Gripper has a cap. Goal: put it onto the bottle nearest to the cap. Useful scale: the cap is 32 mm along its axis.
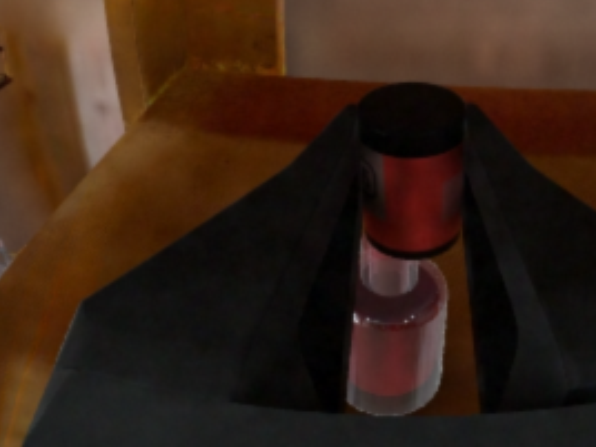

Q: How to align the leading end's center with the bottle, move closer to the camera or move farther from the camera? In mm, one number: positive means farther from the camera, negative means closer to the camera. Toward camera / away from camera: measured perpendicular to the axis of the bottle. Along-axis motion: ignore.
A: -2.8
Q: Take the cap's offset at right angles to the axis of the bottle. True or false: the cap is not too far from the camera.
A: False
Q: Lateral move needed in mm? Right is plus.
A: -4.8 mm
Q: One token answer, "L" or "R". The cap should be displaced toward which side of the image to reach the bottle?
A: L
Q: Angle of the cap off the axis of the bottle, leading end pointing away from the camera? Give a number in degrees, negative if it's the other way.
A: +1
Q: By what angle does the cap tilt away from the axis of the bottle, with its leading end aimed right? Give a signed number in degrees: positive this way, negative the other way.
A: +3
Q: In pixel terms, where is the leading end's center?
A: (412,227)
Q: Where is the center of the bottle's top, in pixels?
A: (390,241)
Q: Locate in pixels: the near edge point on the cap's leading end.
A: (412,260)
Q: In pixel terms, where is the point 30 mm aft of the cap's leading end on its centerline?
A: (411,112)
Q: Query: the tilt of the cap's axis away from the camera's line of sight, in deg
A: 49°
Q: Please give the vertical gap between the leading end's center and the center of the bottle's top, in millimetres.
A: 2.1 mm
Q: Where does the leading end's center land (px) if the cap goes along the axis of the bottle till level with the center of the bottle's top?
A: (412,234)
